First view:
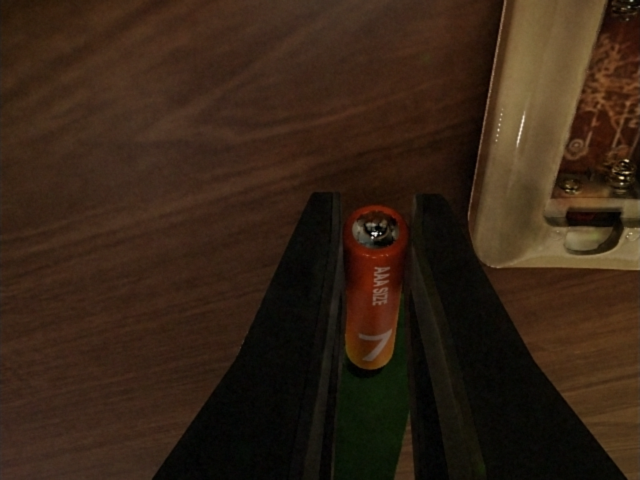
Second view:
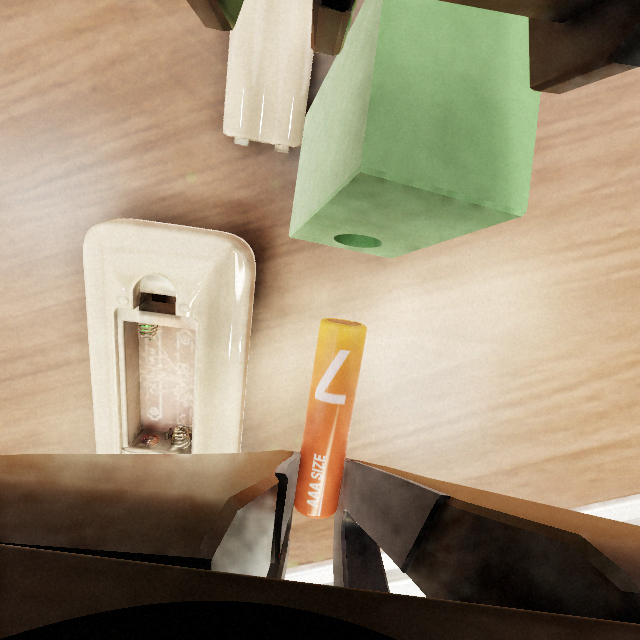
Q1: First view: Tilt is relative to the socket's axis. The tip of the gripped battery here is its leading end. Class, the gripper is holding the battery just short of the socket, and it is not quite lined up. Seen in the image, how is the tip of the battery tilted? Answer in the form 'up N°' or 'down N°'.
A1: down 10°
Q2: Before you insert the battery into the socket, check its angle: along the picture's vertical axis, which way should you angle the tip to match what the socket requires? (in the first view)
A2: Up
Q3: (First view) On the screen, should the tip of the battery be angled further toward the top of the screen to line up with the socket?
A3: Yes
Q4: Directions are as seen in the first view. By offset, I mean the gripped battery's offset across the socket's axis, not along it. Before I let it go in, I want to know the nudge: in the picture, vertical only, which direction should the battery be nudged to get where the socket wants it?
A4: Up
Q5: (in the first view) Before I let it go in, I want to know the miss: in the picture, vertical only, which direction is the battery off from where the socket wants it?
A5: Down
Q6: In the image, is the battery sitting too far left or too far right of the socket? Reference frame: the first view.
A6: Right
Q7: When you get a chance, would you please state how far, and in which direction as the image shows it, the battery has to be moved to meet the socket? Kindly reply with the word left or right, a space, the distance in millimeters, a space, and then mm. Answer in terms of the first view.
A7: left 0.8 mm
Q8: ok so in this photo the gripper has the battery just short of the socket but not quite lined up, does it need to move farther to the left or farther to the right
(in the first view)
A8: farther to the left
